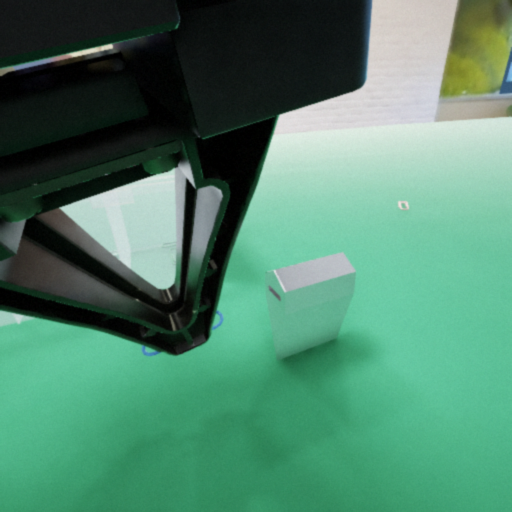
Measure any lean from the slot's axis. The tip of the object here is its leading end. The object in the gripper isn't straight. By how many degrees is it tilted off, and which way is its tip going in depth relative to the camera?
5°, tip toward the camera

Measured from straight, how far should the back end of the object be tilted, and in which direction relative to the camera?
5°, toward the camera

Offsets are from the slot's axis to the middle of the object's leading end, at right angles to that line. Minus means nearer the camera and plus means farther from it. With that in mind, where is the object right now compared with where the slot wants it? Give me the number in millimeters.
+3.4 mm

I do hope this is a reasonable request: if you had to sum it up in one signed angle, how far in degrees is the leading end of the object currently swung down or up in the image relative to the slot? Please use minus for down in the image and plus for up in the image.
+6°

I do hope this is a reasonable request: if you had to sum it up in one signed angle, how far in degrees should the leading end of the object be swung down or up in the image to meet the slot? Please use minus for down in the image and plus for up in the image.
-6°

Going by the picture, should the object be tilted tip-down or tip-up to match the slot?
tip-down

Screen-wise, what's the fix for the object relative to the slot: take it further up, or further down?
Take it further up on the screen.
